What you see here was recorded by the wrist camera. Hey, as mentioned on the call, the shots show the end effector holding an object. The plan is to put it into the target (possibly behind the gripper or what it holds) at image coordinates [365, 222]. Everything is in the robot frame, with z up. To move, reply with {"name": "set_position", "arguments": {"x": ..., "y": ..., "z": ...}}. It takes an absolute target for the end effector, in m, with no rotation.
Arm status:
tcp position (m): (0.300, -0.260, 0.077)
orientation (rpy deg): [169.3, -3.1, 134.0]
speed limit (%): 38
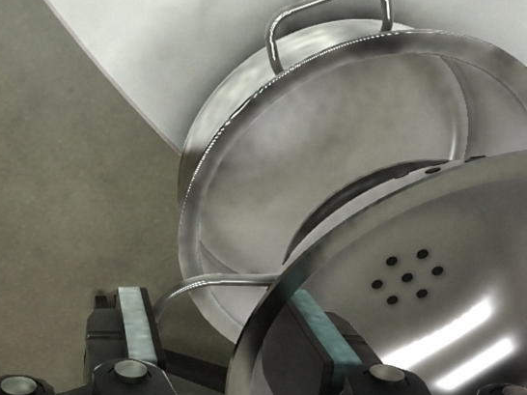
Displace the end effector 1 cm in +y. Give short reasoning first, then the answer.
Now at (0.300, -0.260, 0.077)
Move by (0.000, 0.010, 0.000)
x: 0.300 + 0.000 = 0.300
y: -0.260 + 0.010 = -0.250
z: 0.077 + 0.000 = 0.077
Answer: {"name": "set_position", "arguments": {"x": 0.300, "y": -0.250, "z": 0.077}}
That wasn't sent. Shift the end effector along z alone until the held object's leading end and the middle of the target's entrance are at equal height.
{"name": "set_position", "arguments": {"x": 0.300, "y": -0.260, "z": 0.059}}
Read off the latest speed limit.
38%
